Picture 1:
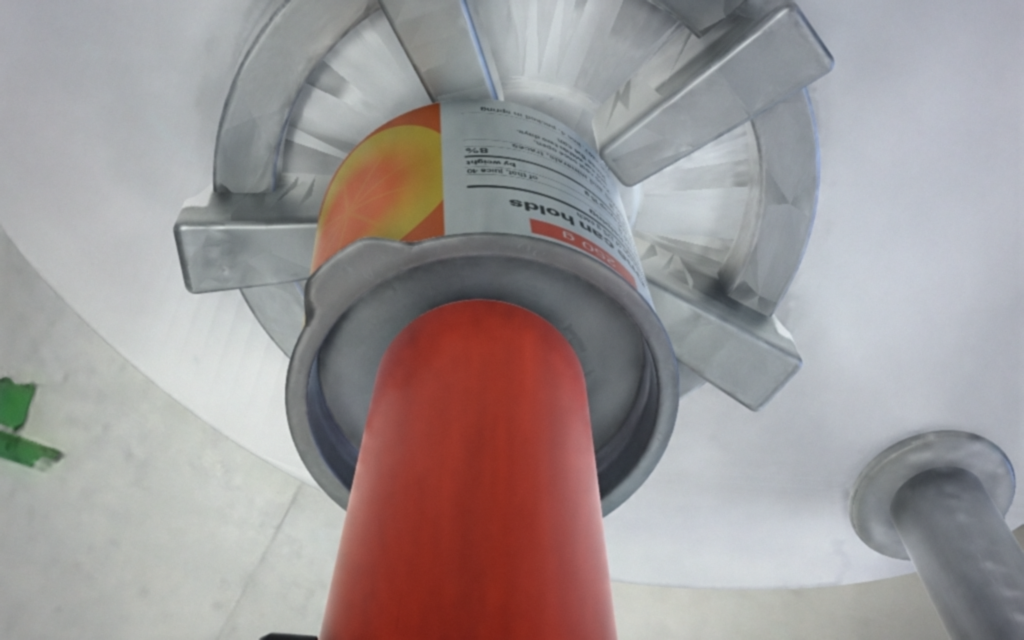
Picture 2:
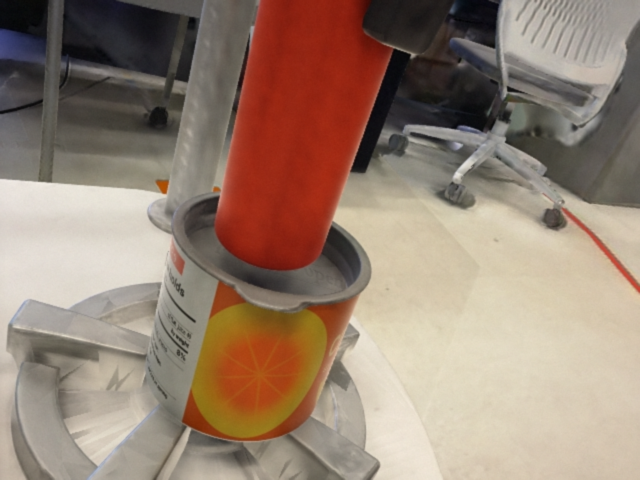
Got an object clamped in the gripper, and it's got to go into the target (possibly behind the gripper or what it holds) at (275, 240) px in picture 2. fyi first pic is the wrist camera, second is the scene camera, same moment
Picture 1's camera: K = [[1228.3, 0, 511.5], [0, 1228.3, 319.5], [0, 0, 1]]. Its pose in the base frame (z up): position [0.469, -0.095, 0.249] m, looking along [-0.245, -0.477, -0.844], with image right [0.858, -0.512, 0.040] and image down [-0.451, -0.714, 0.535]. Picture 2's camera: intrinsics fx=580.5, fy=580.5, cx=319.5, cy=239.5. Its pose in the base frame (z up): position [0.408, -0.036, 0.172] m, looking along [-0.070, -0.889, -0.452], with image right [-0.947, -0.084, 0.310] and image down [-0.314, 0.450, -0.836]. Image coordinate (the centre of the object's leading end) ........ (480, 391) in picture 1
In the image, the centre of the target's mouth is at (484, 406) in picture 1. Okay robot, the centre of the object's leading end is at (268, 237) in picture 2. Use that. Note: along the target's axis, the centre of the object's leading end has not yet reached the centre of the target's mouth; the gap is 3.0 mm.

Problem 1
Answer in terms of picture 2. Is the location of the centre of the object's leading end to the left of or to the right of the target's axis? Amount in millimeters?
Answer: Left, 2 mm
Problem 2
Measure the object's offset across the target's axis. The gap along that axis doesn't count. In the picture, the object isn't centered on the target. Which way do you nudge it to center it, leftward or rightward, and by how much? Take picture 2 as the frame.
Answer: Rightward, 2 mm
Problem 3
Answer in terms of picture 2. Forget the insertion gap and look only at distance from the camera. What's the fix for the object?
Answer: Move it away from the camera.
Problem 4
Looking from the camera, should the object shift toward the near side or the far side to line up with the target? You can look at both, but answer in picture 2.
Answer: Far side
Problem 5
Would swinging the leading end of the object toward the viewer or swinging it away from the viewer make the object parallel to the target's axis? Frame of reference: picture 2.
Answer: Toward
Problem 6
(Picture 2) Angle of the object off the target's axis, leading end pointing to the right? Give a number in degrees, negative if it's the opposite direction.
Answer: 2
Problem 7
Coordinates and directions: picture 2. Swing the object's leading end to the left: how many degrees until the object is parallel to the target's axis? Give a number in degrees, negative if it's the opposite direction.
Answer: 2
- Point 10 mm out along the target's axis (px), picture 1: (485, 443)
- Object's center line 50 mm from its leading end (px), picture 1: (472, 580)
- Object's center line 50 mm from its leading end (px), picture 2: (309, 88)
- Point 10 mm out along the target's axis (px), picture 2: (283, 214)
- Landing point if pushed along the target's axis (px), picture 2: (265, 245)
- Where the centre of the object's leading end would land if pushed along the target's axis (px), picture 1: (480, 380)
